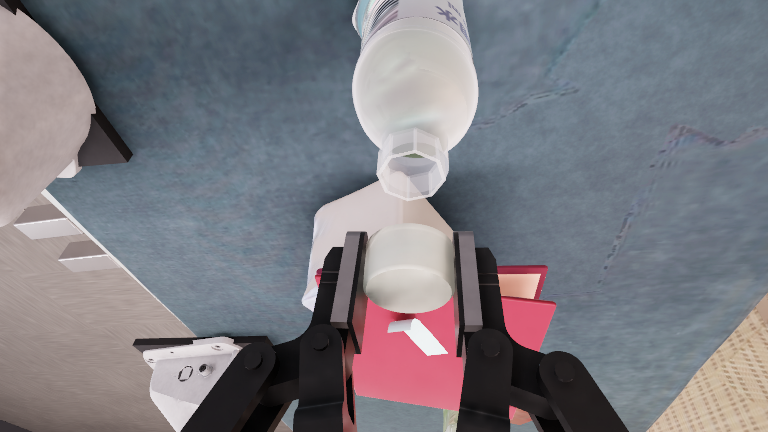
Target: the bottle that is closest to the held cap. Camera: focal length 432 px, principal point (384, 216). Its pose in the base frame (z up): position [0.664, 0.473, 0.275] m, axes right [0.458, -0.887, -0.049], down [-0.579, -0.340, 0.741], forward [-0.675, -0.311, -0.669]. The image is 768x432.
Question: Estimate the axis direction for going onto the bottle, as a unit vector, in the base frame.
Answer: [0.00, 0.00, -1.00]
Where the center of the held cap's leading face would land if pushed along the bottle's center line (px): (410, 199)
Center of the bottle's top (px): (411, 177)
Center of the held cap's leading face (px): (409, 251)

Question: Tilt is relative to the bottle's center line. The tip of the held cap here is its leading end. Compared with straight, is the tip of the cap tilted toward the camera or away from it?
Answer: The tip is tilted 2° toward the camera.

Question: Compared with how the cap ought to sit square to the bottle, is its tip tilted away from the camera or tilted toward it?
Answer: Toward it

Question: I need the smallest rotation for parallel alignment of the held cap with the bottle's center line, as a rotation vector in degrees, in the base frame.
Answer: [0, 2, 0]

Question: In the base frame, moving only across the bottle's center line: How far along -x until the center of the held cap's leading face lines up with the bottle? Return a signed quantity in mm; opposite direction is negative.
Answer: -10.9
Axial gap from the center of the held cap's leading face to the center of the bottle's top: 25.8 mm
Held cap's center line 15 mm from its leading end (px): (408, 287)
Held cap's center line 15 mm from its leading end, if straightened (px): (409, 286)
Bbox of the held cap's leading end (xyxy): [366, 223, 454, 275]

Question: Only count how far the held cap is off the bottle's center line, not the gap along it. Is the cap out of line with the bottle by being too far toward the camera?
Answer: No

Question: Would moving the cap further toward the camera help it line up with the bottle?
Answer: Yes
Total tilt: 2 degrees
